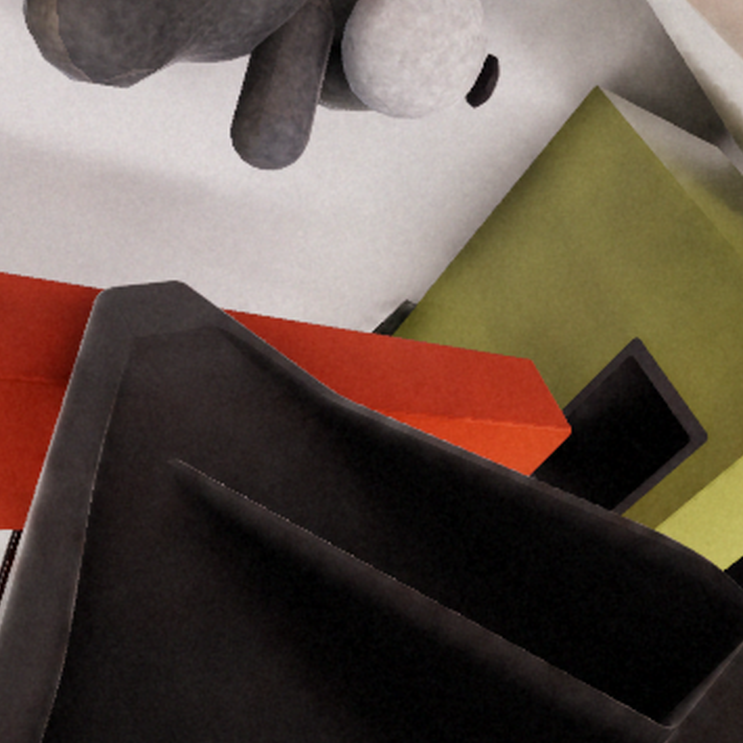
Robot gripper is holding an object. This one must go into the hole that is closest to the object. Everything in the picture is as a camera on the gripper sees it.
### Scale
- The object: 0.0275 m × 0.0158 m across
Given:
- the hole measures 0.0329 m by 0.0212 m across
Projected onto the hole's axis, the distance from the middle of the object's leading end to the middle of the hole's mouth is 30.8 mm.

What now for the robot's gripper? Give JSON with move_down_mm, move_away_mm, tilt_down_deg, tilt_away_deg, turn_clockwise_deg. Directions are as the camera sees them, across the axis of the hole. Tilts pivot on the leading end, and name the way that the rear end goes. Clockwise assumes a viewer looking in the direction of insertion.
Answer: {"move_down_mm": -0.4, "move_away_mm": 1.6, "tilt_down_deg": 0, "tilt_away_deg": -3, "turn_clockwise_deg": 0}
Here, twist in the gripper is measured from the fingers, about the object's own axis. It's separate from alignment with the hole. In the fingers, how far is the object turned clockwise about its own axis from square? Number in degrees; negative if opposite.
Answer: 7
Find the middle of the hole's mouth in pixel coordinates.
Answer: (602, 449)
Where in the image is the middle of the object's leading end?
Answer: (504, 445)
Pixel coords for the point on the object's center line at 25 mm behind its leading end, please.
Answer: (389, 436)
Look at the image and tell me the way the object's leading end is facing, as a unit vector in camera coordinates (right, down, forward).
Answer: [0.75, 0.09, 0.65]
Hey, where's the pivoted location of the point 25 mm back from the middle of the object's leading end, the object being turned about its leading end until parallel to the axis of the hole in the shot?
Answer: (395, 437)
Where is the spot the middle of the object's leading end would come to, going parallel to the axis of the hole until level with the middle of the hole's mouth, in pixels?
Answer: (609, 452)
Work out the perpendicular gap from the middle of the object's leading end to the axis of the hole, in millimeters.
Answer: 2
